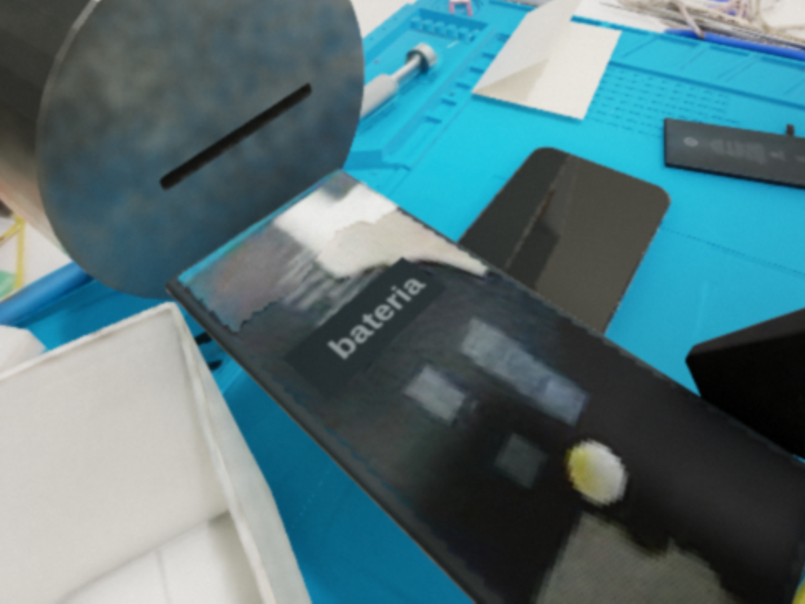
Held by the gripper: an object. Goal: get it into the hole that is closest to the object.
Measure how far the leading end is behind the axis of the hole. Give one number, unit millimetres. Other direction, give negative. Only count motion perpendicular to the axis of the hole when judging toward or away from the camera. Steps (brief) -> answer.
Leading end at (259, 222), hole at (243, 132)
Gap along the axis ≈ 22.6 mm
Pushed straight in, it lands at (195, 182)
Its miss has a component of 14.3 px toward the viewer
Scale that way ≈ 3.05 px/mm
Offset = 14.3 / 3.05 = 4.7 mm
So: -4.7
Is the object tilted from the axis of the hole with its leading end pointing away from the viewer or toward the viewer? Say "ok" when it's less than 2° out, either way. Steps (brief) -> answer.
Leading end at (259, 222)
50 mm back along its center line: (430, 356)
If it were straight, that would be at (445, 337)
The difference has a component of 3.7 px toward the viewer
At about 1.71 px/mm, that's 3.7 / 1.71 = 2.2 mm
Its rear end leans asin(2.2 / 50) = 3° that way, so its leading end points away from the viewer
So: Away
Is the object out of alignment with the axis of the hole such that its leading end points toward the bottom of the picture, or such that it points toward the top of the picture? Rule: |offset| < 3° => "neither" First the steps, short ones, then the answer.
Leading end at (259, 222)
50 mm back along its center line: (430, 356)
If it were straight, that would be at (445, 337)
The difference has a component of 23.1 px toward the bottom of the picture
At about 5.6 px/mm, that's 23.1 / 5.6 = 4.1 mm
Its rear end leans asin(4.1 / 50) = 5° that way, so its leading end points toward the top of the picture
So: Up
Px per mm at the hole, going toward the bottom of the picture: 4.0
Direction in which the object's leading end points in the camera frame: [-0.74, -0.46, 0.48]
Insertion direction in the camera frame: [-0.80, -0.41, 0.44]
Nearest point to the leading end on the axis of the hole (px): (308, 166)
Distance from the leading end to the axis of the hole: 17.2 mm
